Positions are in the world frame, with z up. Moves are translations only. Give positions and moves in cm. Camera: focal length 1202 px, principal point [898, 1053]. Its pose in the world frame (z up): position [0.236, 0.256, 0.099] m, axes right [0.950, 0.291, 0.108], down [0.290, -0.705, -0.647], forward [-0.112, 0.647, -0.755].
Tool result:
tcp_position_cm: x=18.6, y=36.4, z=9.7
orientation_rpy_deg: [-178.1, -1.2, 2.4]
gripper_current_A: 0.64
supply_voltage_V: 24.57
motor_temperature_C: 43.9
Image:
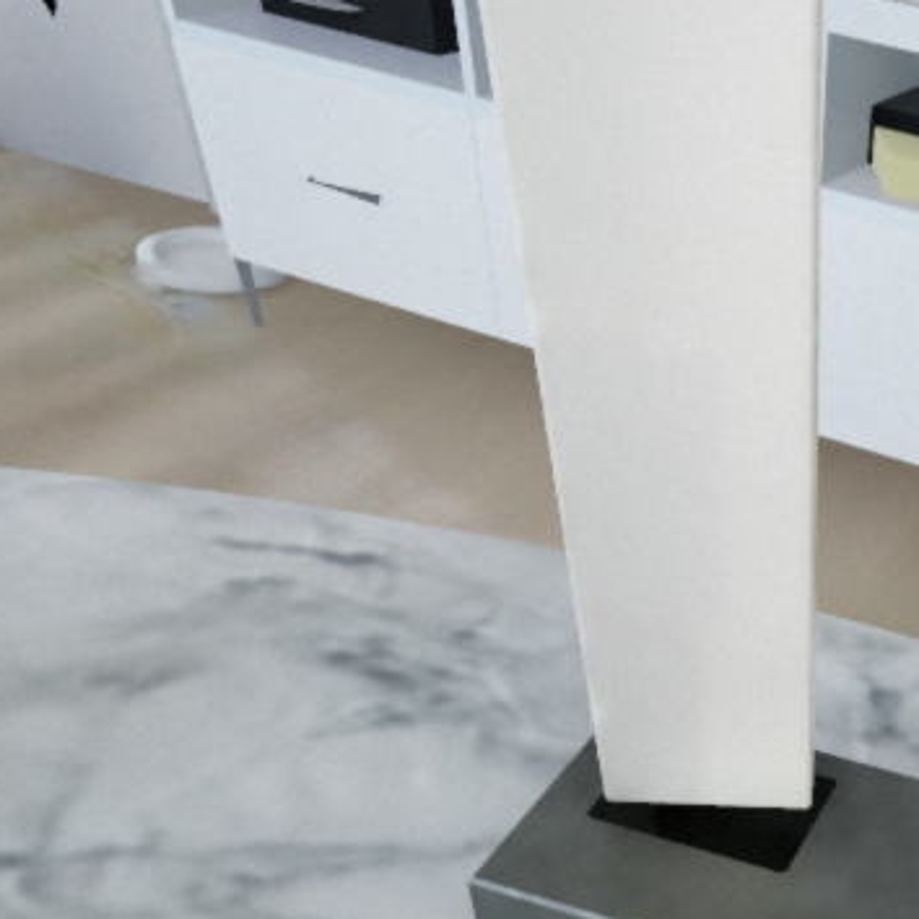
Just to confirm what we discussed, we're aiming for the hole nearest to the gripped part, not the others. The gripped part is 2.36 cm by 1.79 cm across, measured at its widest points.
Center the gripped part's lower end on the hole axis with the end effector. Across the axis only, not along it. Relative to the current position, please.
x=0.2, y=-0.4, z=0.0

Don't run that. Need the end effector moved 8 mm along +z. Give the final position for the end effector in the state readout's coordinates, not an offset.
x=18.6, y=36.4, z=10.5
